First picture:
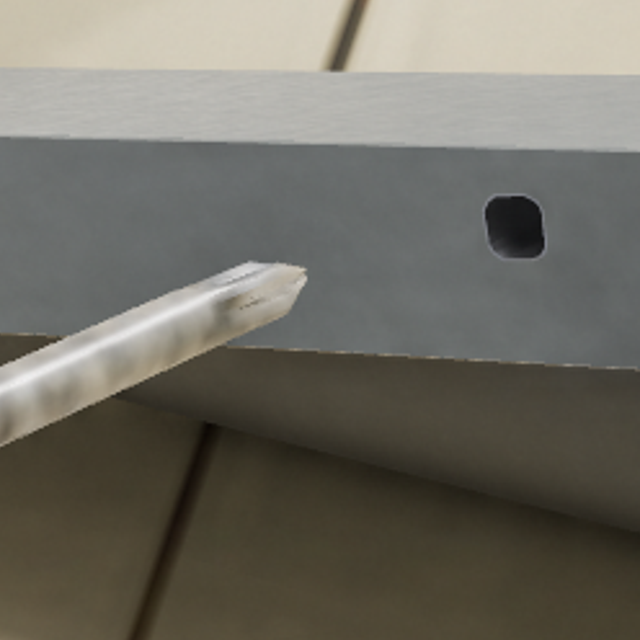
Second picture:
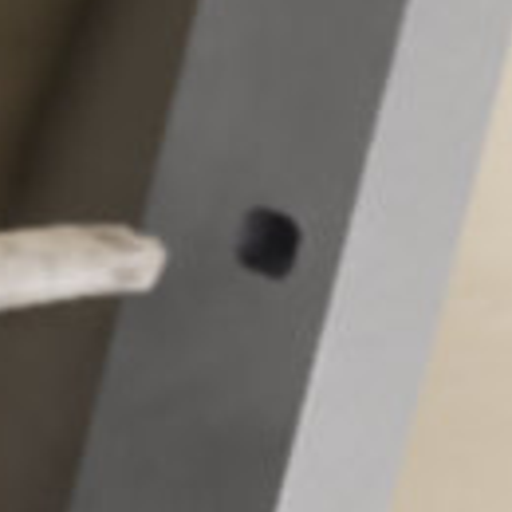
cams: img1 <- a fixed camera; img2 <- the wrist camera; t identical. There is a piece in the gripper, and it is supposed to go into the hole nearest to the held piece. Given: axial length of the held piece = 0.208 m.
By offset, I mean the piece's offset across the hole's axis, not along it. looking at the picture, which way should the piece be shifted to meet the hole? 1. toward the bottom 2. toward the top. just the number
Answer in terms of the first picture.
1
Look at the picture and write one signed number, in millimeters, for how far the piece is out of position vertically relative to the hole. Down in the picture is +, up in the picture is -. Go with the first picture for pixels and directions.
-5 mm
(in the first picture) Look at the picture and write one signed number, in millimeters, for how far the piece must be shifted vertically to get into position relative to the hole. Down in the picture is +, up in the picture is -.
+5 mm
